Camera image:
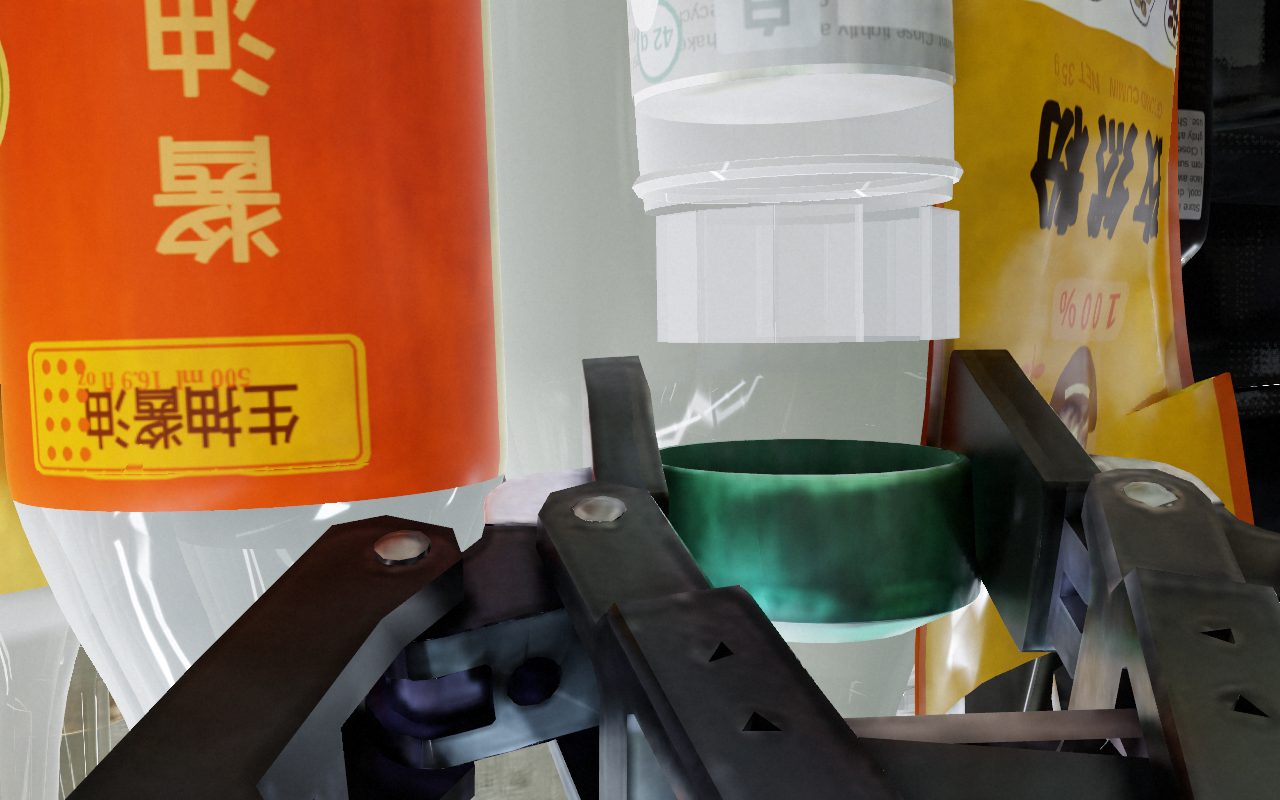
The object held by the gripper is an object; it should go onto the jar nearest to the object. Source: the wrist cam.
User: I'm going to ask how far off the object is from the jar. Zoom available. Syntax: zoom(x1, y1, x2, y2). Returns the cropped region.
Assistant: zoom(500, 190, 1110, 800)
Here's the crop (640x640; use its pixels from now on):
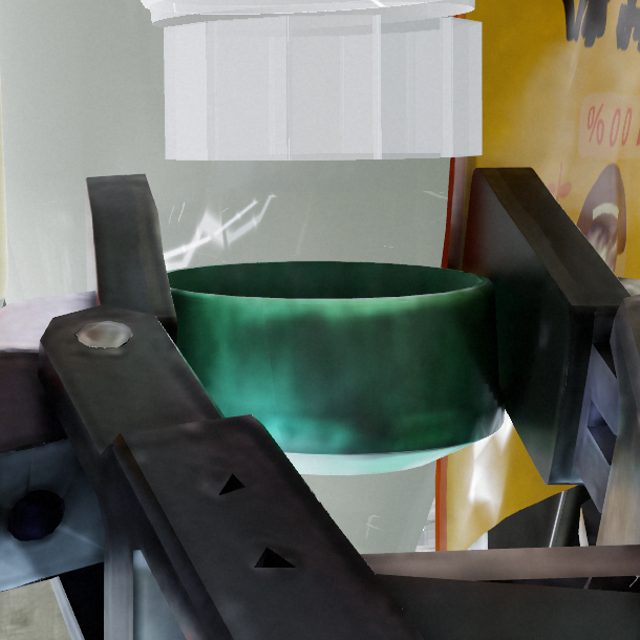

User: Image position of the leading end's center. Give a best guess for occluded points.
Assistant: (316, 278)

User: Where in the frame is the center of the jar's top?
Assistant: (318, 158)

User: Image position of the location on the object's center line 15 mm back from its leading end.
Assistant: (316, 405)

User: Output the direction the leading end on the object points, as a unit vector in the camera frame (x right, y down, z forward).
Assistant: [-0.01, -1.00, -0.07]

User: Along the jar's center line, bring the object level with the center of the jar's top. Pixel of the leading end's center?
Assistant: (313, 157)

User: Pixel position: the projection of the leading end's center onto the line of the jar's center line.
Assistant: (320, 279)

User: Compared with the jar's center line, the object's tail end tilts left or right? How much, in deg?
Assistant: Left, 1°

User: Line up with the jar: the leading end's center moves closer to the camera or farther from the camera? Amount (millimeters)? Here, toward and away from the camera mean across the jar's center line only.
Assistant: Can't tell exactly from this view: somewhere between 10 mm closer and 11 mm farther. I'd look again from closer, or from another side.

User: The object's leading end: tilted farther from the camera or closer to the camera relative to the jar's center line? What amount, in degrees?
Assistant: 0°

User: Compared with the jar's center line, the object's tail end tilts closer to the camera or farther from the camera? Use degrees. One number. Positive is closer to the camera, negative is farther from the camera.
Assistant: 0

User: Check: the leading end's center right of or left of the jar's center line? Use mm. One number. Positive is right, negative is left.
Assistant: 0

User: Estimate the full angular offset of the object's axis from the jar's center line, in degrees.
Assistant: 1°

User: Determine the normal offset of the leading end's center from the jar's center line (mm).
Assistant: 2 mm
